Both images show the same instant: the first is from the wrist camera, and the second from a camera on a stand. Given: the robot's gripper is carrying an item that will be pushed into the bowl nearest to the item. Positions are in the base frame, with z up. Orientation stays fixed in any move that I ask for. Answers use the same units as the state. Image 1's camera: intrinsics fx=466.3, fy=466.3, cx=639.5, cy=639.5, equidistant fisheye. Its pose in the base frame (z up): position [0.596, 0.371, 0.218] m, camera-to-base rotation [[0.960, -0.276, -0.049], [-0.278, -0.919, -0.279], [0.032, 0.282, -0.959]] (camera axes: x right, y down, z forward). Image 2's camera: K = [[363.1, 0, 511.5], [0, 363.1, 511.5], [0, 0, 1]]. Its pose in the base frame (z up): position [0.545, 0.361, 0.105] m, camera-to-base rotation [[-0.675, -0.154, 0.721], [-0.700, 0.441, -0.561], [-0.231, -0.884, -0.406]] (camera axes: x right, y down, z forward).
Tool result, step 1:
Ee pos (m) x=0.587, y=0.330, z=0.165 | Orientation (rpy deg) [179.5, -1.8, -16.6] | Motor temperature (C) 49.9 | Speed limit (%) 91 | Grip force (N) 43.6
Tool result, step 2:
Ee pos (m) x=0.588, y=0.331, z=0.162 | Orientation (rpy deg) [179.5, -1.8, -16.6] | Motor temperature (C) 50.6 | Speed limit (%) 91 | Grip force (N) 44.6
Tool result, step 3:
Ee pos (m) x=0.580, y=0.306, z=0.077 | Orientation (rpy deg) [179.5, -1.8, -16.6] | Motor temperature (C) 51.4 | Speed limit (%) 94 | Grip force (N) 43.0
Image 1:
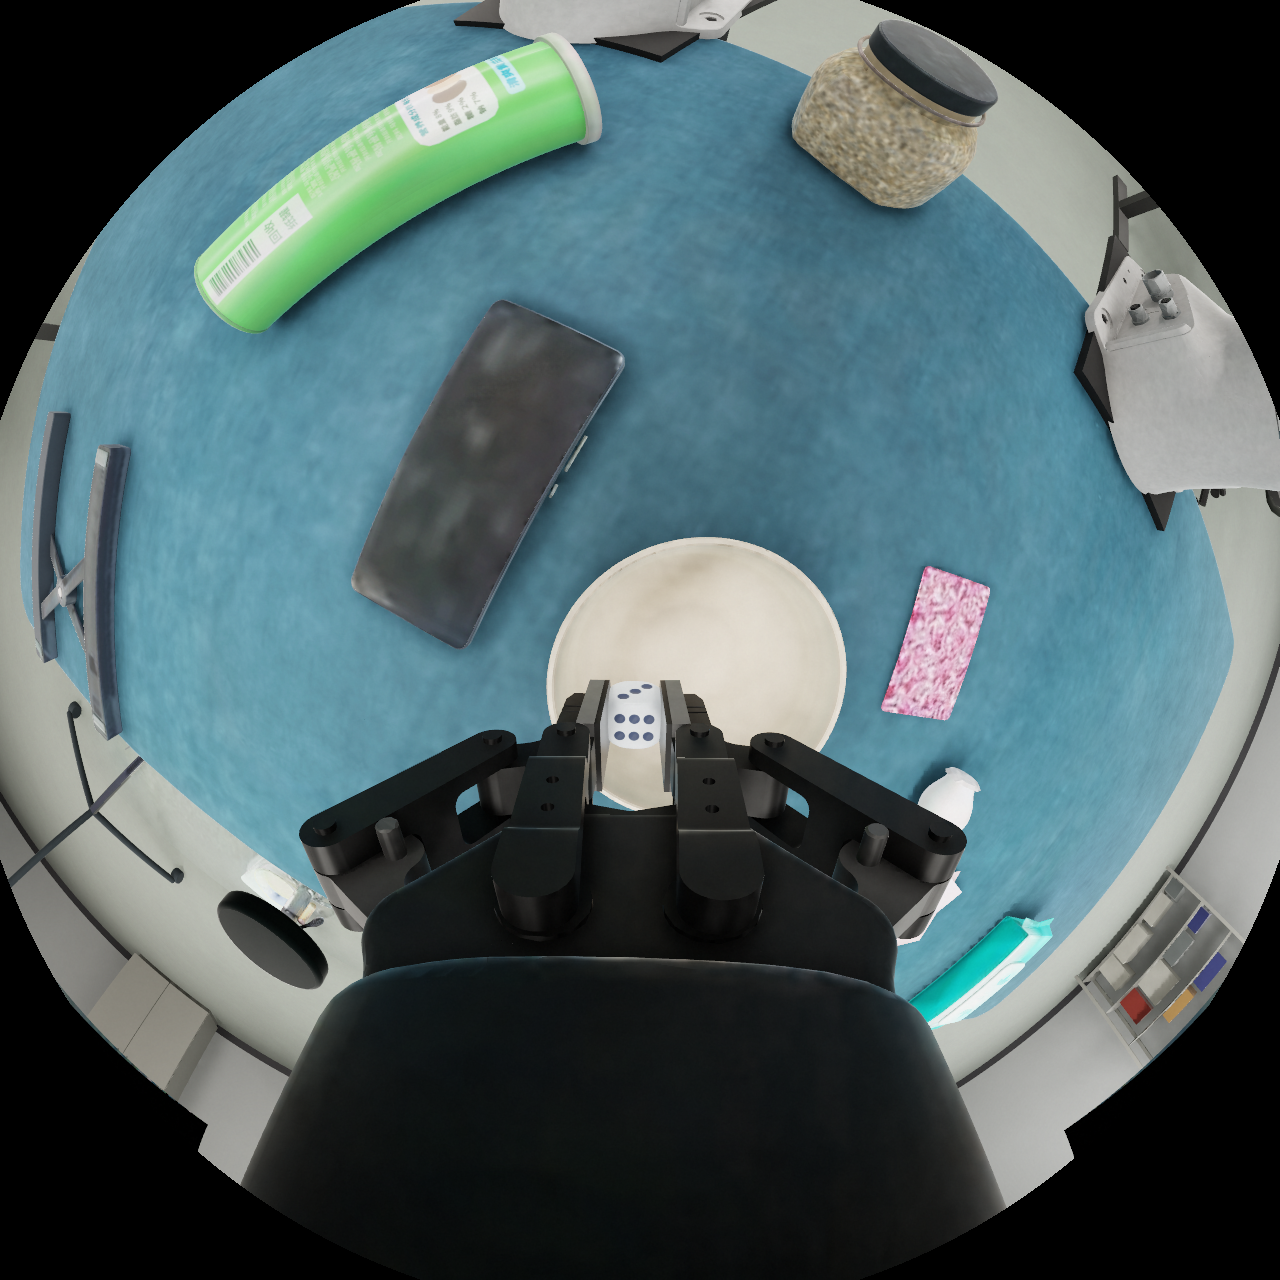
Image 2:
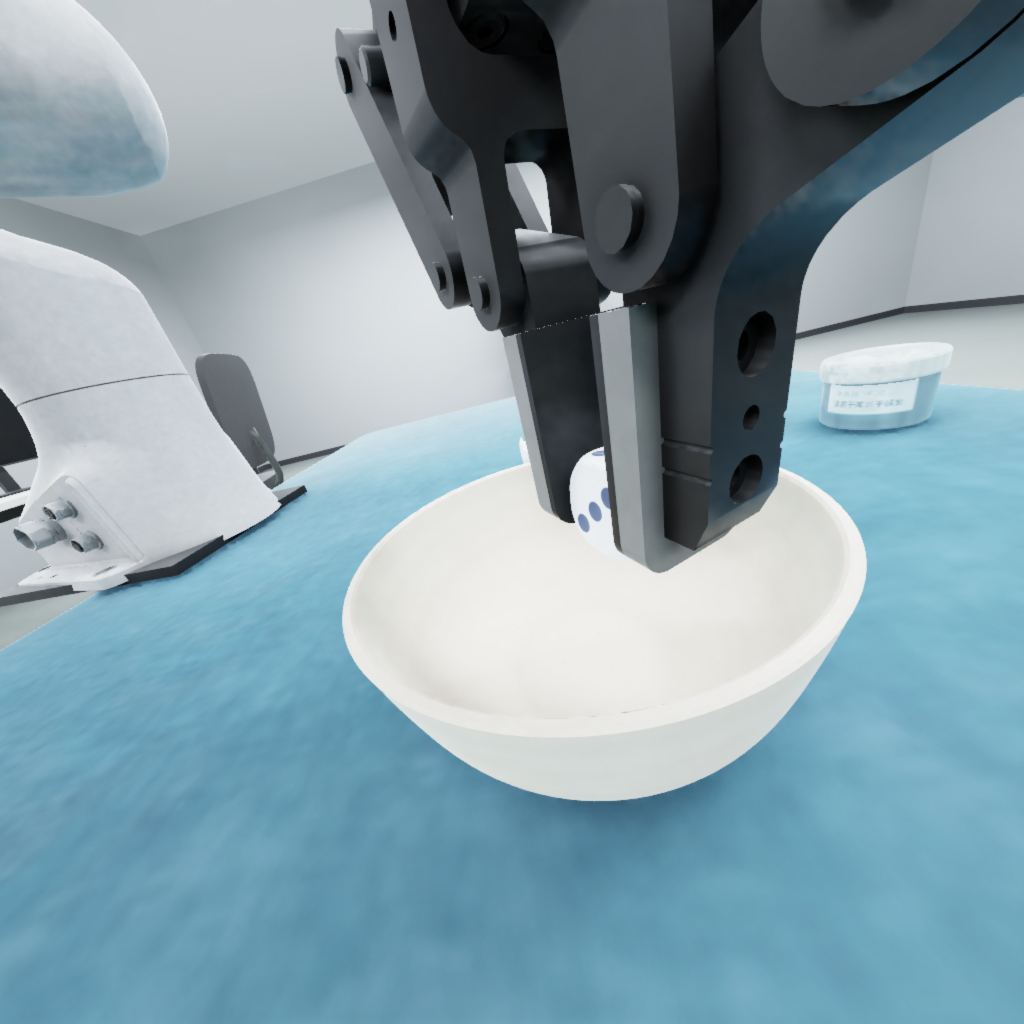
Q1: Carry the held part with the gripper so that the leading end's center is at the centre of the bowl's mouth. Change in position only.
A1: x=0.025, y=-0.007, z=-0.004

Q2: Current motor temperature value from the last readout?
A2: 51.4 C

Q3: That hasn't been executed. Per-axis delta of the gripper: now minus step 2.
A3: x=-0.008, y=-0.025, z=-0.085
